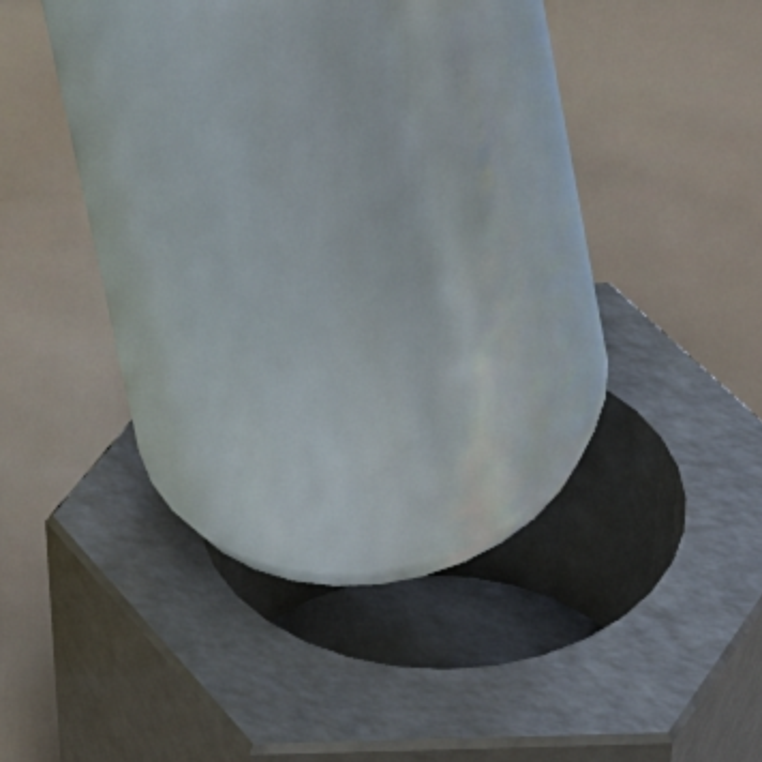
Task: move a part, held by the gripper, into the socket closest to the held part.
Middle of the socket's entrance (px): [439, 501]
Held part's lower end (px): [374, 422]
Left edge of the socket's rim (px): [197, 500]
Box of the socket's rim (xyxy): [198, 347, 685, 668]
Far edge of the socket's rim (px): [441, 346]
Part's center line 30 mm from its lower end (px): [318, 141]
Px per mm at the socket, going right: 13.0
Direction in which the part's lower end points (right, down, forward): [0.25, 0.61, 0.75]
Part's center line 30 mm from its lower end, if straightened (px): [378, 108]
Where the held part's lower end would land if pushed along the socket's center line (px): [374, 473]
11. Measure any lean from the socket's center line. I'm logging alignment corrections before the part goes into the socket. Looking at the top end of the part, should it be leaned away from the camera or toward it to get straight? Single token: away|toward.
away
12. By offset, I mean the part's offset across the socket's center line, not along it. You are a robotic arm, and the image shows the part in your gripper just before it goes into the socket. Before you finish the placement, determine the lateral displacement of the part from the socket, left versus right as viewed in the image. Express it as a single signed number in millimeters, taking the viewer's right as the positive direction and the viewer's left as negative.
-5.1 mm
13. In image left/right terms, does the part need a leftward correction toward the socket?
No
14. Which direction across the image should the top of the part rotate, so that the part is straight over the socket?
Right
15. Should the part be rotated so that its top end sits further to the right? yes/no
yes
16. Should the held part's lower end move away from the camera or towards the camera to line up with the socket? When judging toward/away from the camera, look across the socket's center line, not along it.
Towards
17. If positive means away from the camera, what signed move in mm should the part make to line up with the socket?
-3.3 mm
